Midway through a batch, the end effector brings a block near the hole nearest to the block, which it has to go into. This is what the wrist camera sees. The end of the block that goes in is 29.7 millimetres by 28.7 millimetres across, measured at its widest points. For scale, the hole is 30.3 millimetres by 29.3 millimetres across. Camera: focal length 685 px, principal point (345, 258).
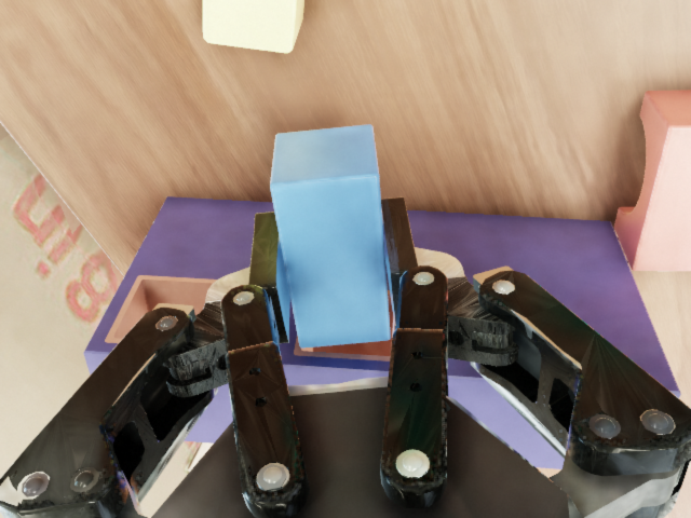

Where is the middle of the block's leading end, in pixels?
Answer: (344, 313)
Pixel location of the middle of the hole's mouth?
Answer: (350, 321)
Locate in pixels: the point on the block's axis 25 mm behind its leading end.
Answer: (336, 253)
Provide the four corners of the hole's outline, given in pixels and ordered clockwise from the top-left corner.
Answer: (312, 289), (395, 294), (393, 356), (300, 350)
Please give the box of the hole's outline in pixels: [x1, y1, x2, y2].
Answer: [300, 289, 395, 356]
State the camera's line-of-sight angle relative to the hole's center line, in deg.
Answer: 47
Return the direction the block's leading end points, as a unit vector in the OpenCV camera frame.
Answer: [0.09, 0.79, 0.61]
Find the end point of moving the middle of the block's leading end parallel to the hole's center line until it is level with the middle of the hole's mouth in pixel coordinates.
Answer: (343, 321)
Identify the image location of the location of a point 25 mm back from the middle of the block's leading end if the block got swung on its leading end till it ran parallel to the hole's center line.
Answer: (345, 253)
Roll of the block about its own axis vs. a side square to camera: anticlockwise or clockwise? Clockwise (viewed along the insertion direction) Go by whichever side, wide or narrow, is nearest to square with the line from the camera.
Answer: Clockwise
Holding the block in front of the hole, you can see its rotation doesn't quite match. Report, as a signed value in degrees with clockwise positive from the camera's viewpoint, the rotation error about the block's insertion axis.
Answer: -6 degrees
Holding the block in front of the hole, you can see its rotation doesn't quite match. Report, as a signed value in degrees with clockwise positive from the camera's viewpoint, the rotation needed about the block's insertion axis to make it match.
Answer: +6 degrees
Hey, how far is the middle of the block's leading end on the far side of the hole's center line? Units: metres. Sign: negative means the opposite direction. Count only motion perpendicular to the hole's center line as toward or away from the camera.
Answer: -0.0003
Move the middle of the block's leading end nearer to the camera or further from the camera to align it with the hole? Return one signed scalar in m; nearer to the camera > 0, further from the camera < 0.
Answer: -0.0003
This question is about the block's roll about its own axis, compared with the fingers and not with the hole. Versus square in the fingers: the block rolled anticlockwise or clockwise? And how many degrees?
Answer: 1° clockwise
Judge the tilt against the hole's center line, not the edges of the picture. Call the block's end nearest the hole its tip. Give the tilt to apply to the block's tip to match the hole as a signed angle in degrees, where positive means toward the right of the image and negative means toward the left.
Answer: -6°
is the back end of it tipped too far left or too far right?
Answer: left
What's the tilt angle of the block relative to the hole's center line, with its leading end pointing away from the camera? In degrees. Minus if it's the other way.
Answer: 0
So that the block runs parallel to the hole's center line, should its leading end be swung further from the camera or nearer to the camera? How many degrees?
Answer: 0°
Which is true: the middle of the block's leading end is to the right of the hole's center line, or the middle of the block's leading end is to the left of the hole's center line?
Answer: Left
